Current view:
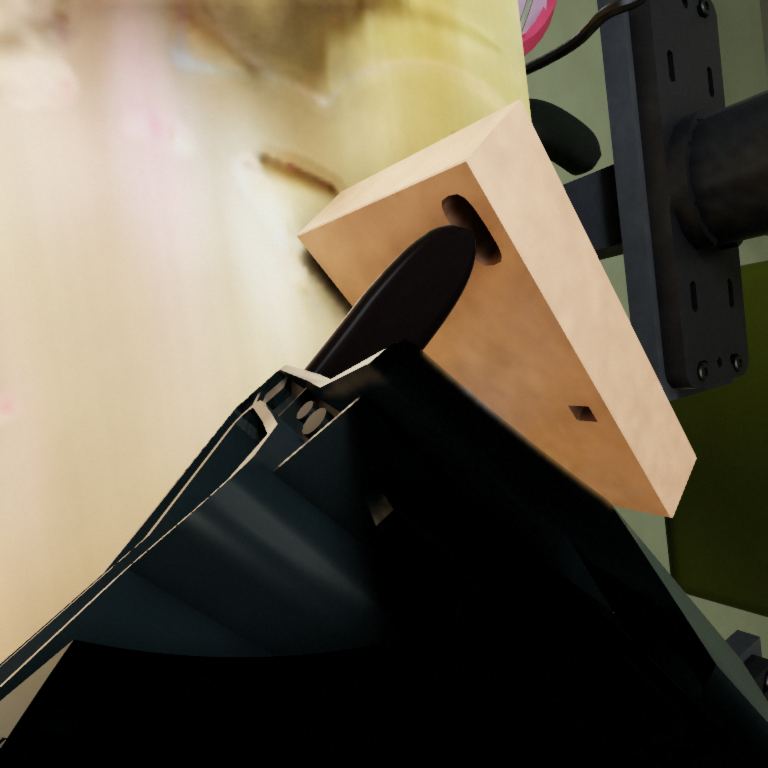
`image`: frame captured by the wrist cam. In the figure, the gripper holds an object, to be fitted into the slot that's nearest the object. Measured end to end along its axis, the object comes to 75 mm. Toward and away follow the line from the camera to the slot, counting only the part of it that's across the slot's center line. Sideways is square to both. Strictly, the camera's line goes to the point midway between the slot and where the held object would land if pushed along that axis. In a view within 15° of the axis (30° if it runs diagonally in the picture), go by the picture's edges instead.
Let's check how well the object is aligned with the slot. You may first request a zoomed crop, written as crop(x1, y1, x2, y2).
crop(260, 100, 550, 390)
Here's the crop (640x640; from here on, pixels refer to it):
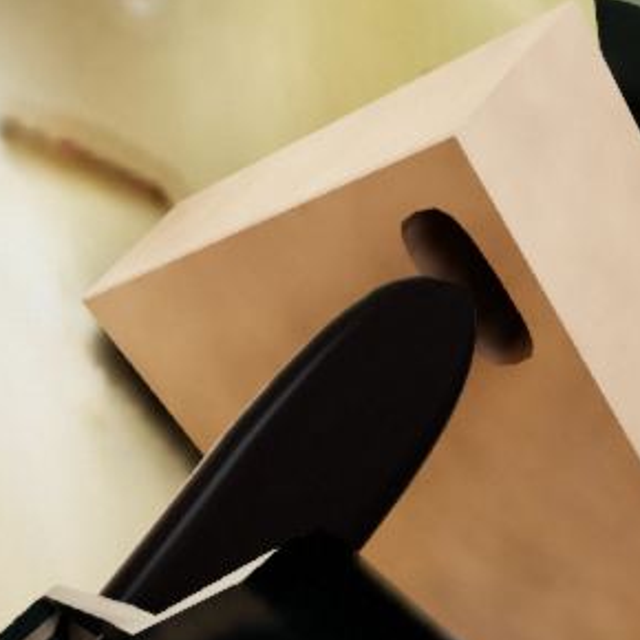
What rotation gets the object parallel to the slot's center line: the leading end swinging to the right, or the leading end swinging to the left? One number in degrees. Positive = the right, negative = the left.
-1
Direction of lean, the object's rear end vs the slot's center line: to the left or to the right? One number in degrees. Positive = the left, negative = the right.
+1
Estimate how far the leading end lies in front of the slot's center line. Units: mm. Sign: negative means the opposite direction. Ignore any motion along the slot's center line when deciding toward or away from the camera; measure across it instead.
+5
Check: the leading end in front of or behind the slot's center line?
in front
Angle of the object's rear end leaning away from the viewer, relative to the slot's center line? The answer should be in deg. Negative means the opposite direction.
+9
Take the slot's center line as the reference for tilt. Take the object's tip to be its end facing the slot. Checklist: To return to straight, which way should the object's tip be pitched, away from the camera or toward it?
The tip should be pitched 9° away from the camera.
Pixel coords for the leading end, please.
(453, 295)
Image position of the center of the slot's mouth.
(467, 290)
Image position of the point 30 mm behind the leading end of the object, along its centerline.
(250, 538)
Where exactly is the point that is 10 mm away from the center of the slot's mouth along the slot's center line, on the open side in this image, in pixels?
(415, 355)
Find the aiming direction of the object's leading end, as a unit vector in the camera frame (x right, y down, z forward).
[0.61, -0.75, 0.26]
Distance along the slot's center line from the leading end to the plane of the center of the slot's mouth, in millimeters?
6 mm
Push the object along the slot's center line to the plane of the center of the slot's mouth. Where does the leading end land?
(488, 253)
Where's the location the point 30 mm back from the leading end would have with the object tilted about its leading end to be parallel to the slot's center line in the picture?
(268, 524)
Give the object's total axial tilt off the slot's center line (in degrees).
9°
